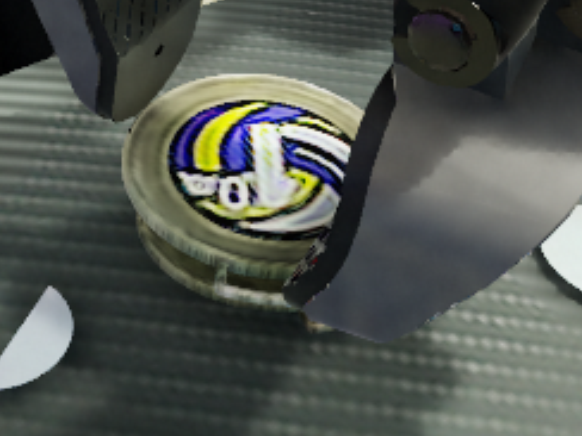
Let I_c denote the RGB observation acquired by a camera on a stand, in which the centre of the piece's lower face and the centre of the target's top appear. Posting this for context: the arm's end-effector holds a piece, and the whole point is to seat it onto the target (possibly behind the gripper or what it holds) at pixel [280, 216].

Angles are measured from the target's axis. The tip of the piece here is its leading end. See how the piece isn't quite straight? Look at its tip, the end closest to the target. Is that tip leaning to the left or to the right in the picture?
Left
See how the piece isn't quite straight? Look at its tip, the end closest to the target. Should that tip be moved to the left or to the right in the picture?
Right
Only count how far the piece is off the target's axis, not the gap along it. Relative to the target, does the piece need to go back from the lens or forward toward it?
Back from the lens, 4.9 mm.
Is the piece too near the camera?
Yes
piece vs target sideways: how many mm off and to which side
2.2 mm, left
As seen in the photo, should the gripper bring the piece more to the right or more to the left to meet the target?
It should bring it more to the right.
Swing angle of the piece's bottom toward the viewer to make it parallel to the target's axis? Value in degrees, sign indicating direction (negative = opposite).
6
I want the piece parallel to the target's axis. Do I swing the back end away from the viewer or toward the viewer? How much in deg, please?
Away, 6 deg
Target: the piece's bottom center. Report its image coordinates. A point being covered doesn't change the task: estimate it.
(268, 182)
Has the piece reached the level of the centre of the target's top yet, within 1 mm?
No
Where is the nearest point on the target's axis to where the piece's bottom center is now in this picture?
(286, 163)
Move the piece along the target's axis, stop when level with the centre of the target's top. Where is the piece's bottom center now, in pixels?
(263, 236)
